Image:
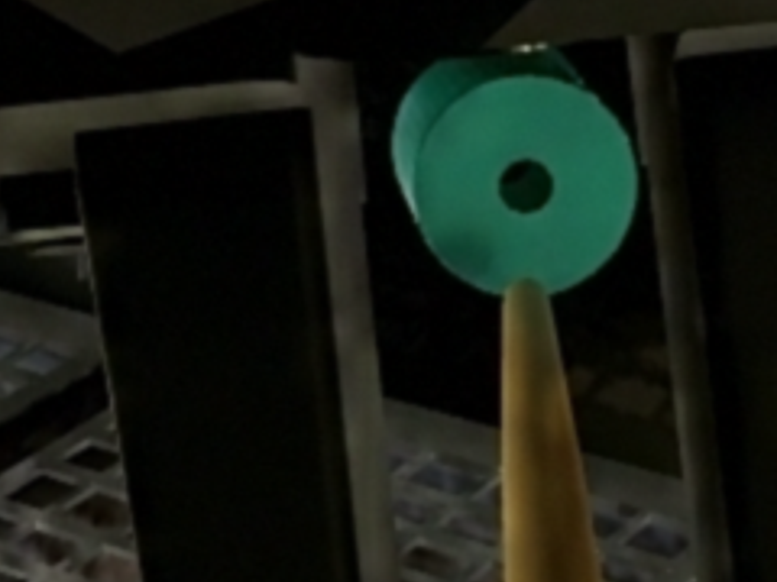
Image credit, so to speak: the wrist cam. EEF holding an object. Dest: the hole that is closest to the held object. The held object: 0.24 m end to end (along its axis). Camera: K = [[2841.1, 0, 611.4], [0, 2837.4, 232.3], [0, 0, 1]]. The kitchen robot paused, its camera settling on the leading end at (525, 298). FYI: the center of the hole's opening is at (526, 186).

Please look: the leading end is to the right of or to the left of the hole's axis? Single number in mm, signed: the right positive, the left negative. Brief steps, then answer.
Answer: Leading end at (525, 298), hole at (526, 186)
Gap along the axis ≈ 14.3 mm
Pushed straight in, it lands at (511, 274)
Its miss has a component of 15.2 px to the left
Scale that way ≈ 9.14 px/mm
Offset = 15.2 / 9.14 = 1.7 mm
Answer: -1.7

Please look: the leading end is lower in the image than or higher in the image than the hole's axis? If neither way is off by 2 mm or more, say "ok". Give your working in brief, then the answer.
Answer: Leading end at (525, 298), hole at (526, 186)
Gap along the axis ≈ 14.3 mm
Pushed straight in, it lands at (511, 274)
Its miss has a component of 87.1 px toward the bottom of the picture
Scale that way ≈ 9.05 px/mm
Offset = 87.1 / 9.05 = 9.6 mm
Answer: Lower
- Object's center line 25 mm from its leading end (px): (530, 348)
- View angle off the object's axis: 11 degrees
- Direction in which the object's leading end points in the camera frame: [-0.05, -0.17, 0.98]
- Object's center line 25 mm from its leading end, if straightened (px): (554, 346)
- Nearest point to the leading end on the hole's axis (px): (541, 206)
